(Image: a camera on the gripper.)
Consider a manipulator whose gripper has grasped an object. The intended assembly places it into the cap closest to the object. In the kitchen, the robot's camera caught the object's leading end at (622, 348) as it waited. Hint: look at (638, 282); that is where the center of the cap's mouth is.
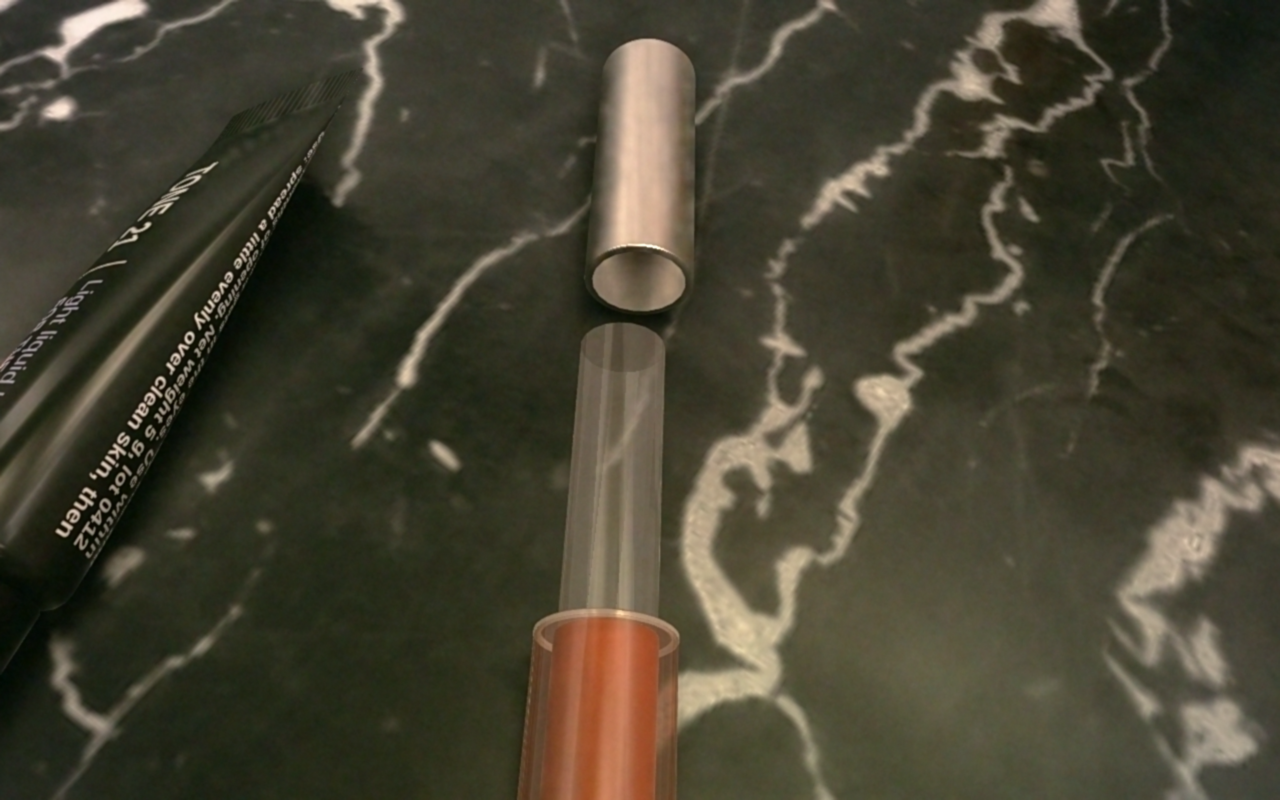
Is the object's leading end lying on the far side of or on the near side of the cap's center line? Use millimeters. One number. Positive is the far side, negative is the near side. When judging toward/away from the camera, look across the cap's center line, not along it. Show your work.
Leading end at (622, 348), cap at (638, 282)
Gap along the axis ≈ 9.0 mm
Pushed straight in, it lands at (626, 291)
Its miss has a component of 9.5 px to the far side
Scale that way ≈ 4.89 px/mm
Offset = 9.5 / 4.89 = 1.9 mm
So: 1.9
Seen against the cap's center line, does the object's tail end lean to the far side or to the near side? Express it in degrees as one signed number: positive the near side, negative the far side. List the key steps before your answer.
If it were straight, the object would be seen about 55° from end-on
It's seen about 54° from end-on
Its tail end leans 55 - 54 = 1° to the near side, so its leading end points to the far side
So: 1
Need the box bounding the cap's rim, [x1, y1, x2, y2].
[592, 251, 685, 310]
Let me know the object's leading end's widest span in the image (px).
84 px
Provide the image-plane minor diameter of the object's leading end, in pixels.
49 px
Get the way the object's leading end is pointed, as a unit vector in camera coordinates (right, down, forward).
[0.04, -0.84, 0.54]
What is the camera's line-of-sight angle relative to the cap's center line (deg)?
51 degrees
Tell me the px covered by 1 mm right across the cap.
7.8
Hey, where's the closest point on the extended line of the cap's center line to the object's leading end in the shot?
(636, 339)
